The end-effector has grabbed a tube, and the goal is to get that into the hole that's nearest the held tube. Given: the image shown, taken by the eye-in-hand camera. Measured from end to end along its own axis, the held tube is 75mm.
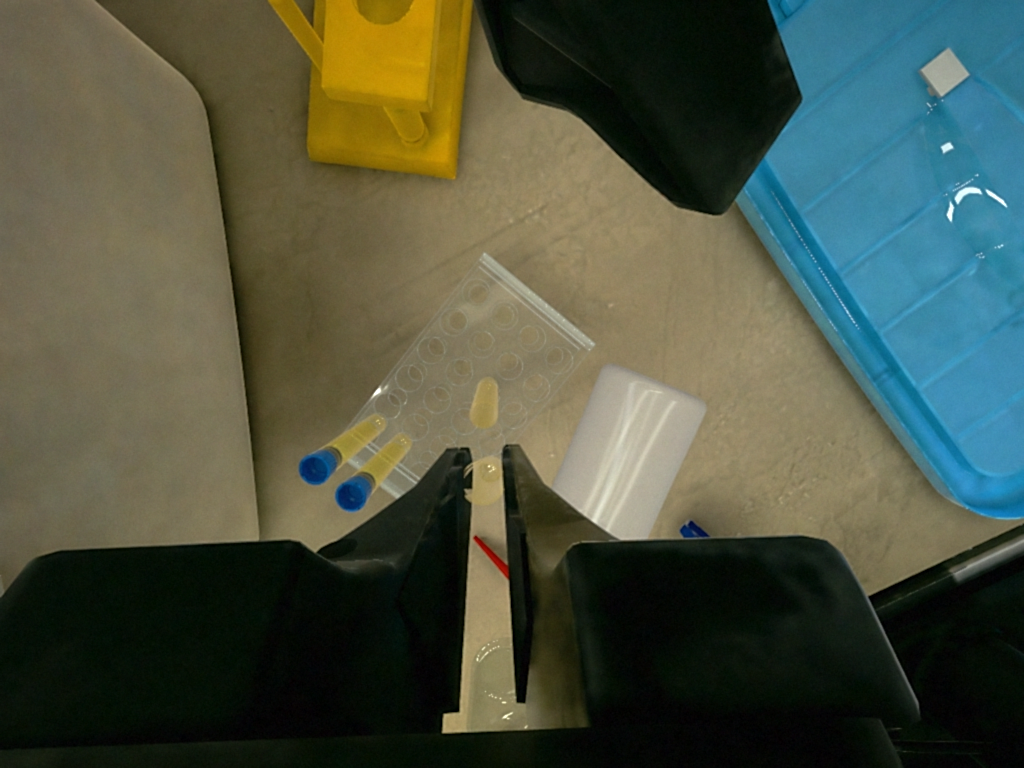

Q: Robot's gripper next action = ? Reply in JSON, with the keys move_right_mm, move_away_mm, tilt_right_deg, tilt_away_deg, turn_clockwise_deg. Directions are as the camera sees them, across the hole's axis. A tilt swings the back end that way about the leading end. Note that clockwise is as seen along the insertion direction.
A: {"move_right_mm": -0.4, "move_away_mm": 2.5, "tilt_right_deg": 2, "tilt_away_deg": 16, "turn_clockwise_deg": 0}

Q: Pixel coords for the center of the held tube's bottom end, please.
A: (490, 469)

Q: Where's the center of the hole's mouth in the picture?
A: (491, 442)

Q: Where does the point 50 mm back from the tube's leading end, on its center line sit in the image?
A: (486, 476)

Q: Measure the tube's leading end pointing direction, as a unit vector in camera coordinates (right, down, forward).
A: [-0.01, 0.13, 0.99]

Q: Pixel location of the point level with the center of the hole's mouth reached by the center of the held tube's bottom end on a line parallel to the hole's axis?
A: (492, 438)
